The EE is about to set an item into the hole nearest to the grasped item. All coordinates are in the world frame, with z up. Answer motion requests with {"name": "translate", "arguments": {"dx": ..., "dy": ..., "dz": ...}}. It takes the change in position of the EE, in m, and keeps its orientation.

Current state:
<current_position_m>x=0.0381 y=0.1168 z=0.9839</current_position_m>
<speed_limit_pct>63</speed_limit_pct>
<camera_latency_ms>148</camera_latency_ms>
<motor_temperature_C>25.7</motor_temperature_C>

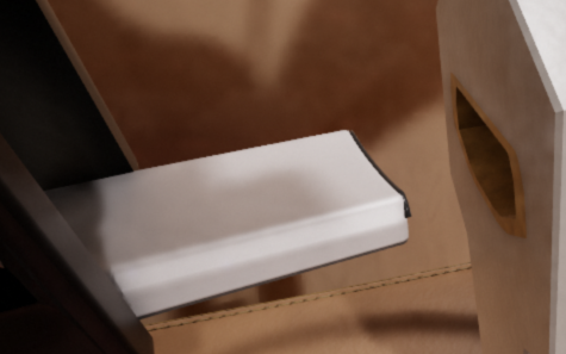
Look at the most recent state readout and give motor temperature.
25.7 C

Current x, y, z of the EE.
x=0.0381 y=0.1168 z=0.9839
